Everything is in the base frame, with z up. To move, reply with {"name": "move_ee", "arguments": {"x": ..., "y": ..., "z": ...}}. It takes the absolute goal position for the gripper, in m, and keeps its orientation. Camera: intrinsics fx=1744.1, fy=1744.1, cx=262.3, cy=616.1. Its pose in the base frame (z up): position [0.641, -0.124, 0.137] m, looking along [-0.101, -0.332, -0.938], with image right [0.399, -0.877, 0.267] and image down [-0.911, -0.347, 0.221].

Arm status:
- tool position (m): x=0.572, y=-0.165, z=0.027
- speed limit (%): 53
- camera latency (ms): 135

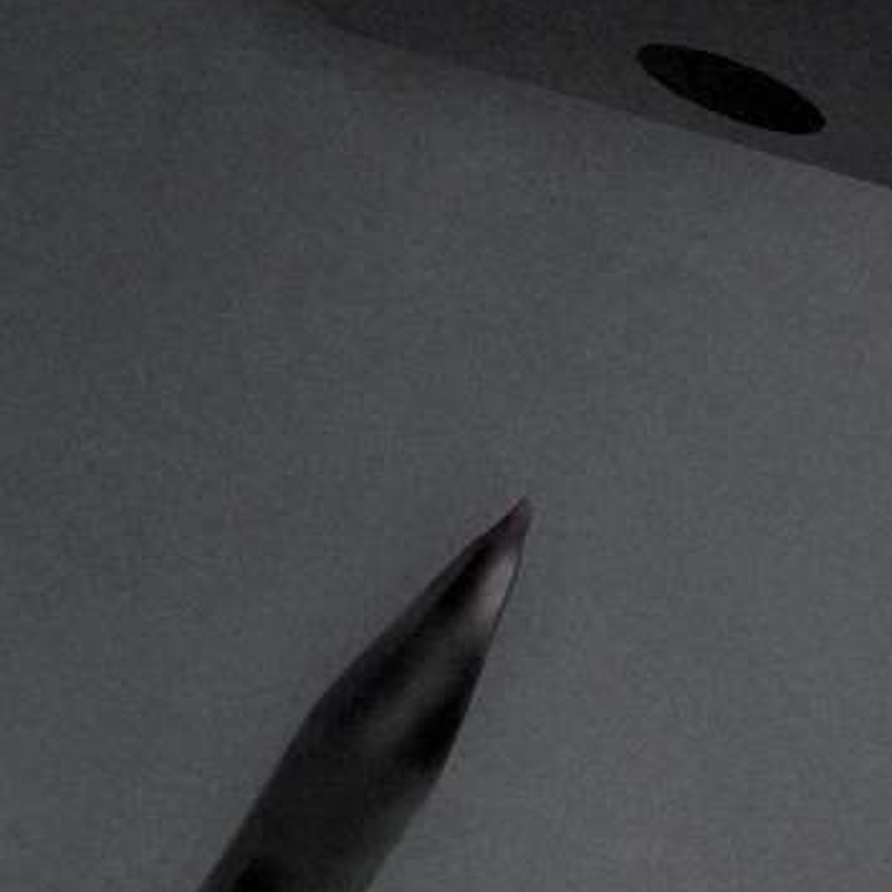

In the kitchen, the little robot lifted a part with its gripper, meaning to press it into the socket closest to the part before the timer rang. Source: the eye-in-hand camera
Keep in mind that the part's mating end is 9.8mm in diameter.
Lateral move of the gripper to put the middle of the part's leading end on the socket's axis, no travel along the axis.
{"name": "move_ee", "arguments": {"x": 0.572, "y": -0.164, "z": 0.030}}
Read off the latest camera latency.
135 ms
